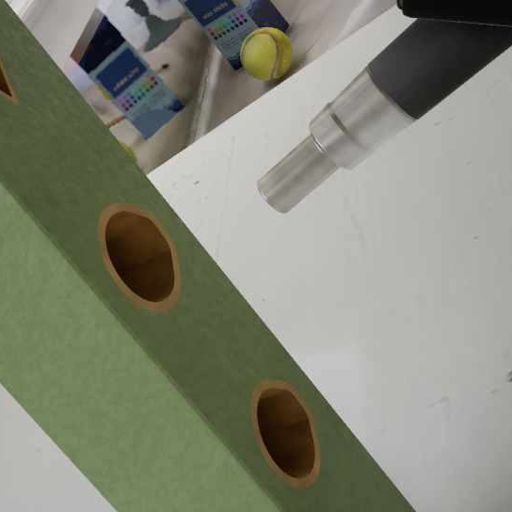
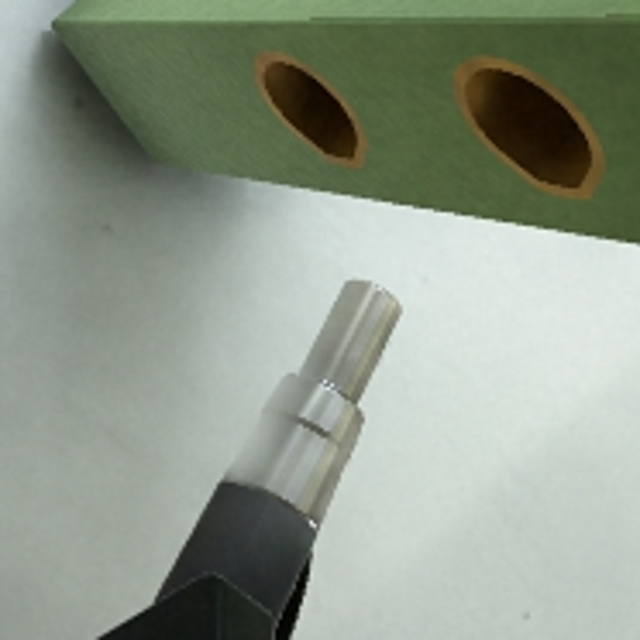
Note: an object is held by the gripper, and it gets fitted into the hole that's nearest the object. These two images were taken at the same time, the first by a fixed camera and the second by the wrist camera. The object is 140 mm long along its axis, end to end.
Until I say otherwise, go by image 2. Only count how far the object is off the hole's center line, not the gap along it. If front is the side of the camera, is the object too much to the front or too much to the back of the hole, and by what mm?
Too much to the back, 2.1 mm.
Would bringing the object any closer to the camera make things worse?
No
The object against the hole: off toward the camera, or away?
away
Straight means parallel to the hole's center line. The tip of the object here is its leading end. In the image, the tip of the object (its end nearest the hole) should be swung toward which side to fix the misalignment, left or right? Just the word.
right
